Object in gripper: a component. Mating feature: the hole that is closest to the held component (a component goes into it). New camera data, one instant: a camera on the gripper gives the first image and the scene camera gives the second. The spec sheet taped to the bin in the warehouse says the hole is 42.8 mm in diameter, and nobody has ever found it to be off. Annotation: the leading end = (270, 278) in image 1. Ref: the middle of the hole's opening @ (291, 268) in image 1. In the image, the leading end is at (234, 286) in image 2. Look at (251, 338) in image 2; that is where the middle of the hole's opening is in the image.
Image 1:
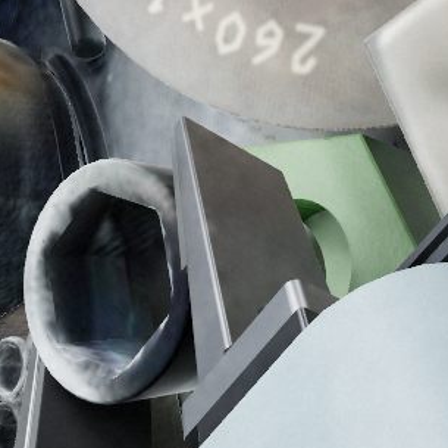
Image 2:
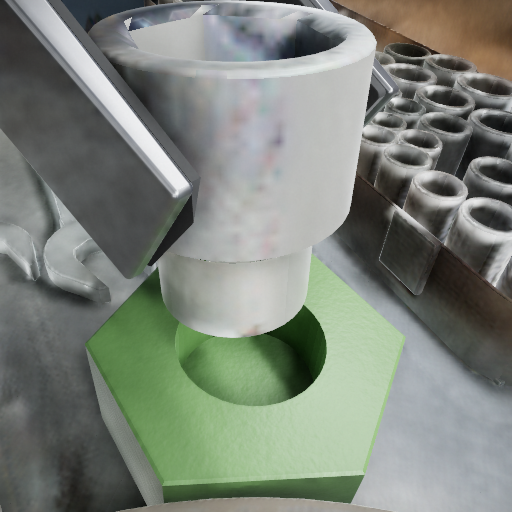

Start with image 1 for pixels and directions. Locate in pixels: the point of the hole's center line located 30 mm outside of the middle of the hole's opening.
(226, 260)

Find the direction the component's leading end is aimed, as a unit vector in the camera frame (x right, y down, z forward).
[0.55, 0.11, 0.83]

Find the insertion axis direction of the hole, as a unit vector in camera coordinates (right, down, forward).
[0.59, 0.18, 0.79]

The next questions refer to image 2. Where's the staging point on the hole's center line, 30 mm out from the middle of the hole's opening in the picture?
(260, 260)

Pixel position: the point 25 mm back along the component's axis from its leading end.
(234, 206)

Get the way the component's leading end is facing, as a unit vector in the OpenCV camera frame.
[-0.02, 0.79, 0.61]

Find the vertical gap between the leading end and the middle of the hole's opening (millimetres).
17.1

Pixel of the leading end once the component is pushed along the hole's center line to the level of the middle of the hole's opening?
(231, 328)

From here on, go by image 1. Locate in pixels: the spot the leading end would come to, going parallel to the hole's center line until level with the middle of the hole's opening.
(305, 282)

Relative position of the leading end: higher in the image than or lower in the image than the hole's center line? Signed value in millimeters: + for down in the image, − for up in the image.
3.4

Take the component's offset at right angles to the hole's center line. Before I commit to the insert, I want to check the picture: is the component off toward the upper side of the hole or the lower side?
It's off toward the lower side in the picture.

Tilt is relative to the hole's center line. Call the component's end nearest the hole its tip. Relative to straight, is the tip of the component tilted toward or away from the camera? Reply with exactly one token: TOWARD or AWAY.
AWAY

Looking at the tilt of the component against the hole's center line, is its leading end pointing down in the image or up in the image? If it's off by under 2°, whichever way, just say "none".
Up

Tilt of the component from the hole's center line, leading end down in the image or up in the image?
Up

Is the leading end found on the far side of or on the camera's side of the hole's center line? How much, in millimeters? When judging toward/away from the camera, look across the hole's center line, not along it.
5.7 mm to the camera's side

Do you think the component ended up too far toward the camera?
Yes

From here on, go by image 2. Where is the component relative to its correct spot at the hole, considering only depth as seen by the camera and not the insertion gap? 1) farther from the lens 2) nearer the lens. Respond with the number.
1
